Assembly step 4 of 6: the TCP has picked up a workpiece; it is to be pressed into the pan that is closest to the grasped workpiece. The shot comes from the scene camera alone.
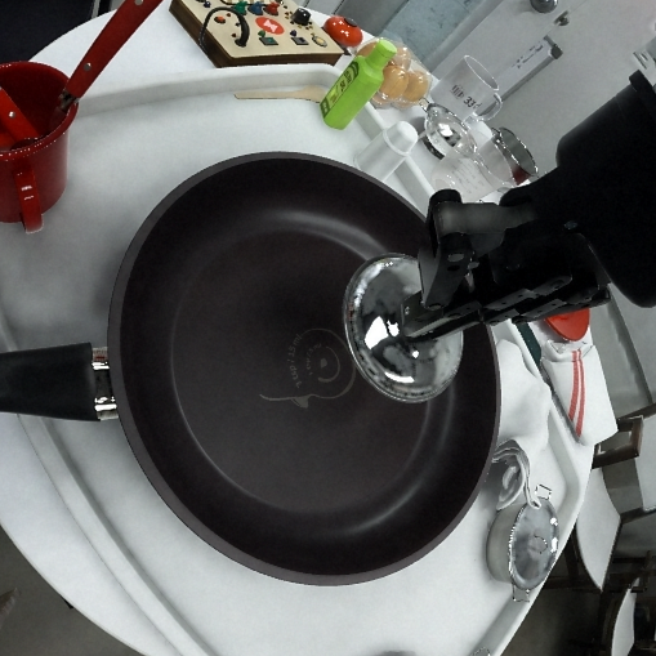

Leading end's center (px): (407, 326)
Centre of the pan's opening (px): (357, 343)
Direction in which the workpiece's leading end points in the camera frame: [-0.38, 0.27, 0.88]
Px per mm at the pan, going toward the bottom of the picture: 1.5
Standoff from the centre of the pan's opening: 34.8 mm
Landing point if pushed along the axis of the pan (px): (374, 342)

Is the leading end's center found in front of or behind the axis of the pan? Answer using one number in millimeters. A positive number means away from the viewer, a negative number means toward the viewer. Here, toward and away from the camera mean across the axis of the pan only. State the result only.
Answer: 13.9

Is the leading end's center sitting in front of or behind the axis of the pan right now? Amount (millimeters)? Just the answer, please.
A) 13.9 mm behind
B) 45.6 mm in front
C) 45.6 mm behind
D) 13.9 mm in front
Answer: A

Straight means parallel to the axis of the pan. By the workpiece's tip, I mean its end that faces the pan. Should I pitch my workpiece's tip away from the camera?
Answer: No.

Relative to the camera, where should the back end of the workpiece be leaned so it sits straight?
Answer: Away from the camera

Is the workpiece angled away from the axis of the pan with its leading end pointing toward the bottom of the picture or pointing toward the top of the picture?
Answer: Up

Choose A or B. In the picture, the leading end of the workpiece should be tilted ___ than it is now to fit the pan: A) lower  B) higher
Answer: A
